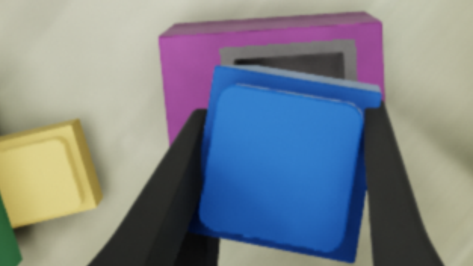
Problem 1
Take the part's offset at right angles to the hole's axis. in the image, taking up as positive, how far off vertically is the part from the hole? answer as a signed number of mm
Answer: +3.2 mm

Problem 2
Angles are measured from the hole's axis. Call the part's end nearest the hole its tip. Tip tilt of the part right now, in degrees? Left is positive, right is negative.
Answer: -10°

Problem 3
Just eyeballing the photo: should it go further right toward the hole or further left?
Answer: It should go further left.

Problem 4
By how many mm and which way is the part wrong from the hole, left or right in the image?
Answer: 1.8 mm right

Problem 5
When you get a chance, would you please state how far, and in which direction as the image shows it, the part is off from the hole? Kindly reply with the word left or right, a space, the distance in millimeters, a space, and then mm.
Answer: right 1.8 mm

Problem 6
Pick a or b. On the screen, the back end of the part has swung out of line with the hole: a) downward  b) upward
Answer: b

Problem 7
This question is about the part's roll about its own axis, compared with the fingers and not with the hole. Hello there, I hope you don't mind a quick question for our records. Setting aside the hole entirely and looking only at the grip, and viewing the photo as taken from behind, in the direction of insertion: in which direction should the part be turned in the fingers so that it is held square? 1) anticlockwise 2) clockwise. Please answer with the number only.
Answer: 1

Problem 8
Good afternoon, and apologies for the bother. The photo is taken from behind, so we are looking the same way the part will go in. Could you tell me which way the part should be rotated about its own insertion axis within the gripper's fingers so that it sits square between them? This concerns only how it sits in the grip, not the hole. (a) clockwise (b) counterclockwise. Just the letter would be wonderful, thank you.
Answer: b

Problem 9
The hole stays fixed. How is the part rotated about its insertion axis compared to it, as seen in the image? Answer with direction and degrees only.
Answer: clockwise 12 degrees

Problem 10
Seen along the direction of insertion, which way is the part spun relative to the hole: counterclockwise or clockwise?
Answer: It's spun clockwise.
